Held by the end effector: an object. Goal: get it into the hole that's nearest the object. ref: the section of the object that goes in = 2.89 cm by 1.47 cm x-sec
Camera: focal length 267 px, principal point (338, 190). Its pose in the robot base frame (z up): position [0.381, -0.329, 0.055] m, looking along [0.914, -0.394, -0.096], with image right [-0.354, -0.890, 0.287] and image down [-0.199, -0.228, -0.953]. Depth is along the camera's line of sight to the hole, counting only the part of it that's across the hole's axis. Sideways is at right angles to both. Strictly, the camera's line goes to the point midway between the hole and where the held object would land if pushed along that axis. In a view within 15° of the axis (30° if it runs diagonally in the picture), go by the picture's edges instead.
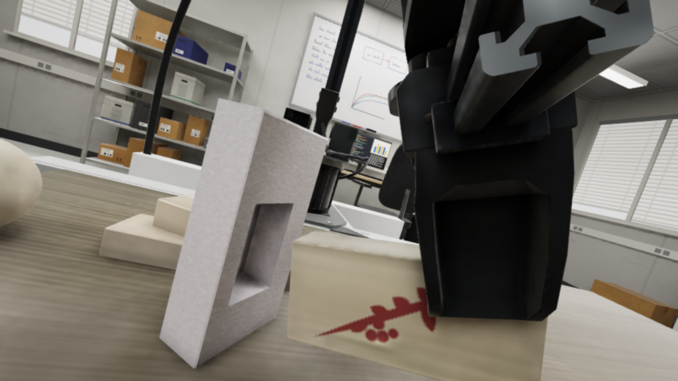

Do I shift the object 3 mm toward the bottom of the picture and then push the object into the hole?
Not yet. That move goes the wrong way. Tilt the object's tail end 15 degrees toward the bottom of the picture, pivoting on its leading end. Turn it 3 degrees clockwise, as seen from its tail end. Shift the object 3 mm toward the top of the picture. Then guide it straight in.

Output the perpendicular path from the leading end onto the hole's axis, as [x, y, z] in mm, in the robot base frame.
[1.8, -2.0, 1.9]

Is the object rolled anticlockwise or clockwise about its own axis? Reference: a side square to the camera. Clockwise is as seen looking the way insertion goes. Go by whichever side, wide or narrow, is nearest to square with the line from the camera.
anticlockwise

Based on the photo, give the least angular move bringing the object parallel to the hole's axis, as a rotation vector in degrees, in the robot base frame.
[9, -10, -7]

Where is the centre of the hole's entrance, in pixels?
(263, 250)

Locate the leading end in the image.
(300, 281)

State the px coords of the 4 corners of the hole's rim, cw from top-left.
(255, 203), (293, 203), (269, 287), (227, 306)

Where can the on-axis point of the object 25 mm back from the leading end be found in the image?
(381, 297)

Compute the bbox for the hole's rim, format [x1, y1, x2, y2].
[227, 203, 293, 306]

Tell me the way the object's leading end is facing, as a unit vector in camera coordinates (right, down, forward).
[-0.95, -0.08, 0.30]

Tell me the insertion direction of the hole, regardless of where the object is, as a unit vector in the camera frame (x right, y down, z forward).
[-0.86, -0.30, 0.41]

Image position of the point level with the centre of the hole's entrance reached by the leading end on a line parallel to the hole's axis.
(256, 257)

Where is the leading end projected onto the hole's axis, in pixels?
(306, 273)

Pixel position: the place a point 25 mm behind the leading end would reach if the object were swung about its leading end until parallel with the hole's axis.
(374, 321)
